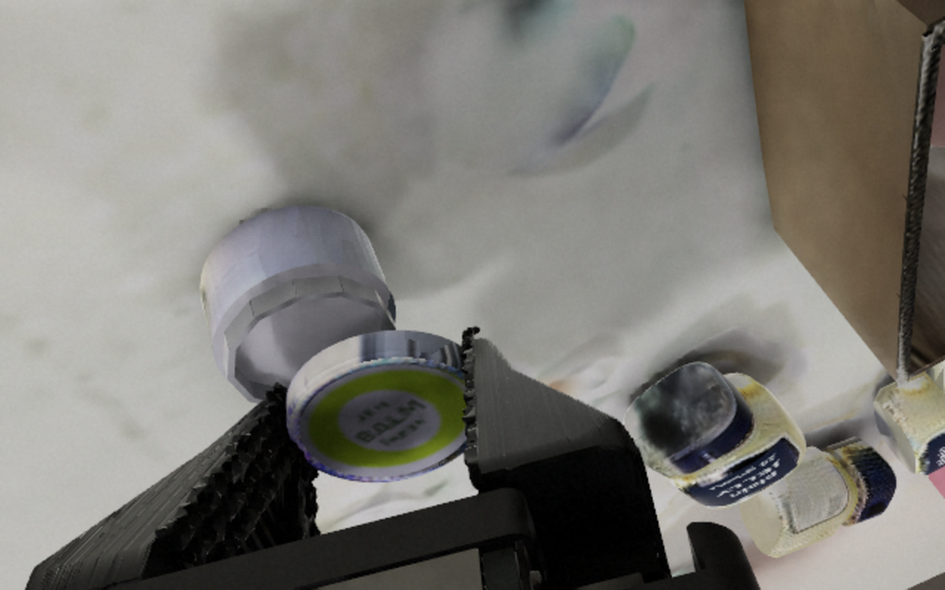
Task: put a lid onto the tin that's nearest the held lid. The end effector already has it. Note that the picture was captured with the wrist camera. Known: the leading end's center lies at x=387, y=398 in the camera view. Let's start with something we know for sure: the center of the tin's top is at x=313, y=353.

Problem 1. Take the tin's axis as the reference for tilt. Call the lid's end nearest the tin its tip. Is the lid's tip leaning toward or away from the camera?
It's leaning away from the camera.
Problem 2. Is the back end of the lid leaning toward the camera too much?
Yes
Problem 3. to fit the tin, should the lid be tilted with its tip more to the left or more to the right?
left
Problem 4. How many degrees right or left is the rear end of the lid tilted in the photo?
12° left.
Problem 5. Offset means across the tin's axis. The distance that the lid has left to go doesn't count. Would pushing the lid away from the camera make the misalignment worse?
Yes
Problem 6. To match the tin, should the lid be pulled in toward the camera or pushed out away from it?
Pulled in
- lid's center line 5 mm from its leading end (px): x=389, y=418
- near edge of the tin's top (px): x=292, y=298
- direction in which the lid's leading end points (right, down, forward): [-0.13, -0.71, 0.69]
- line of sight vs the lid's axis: 52°
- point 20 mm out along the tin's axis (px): x=337, y=429
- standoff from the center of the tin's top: 0.0122 m
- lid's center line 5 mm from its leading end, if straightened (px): x=394, y=417
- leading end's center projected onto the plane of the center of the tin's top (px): x=371, y=354
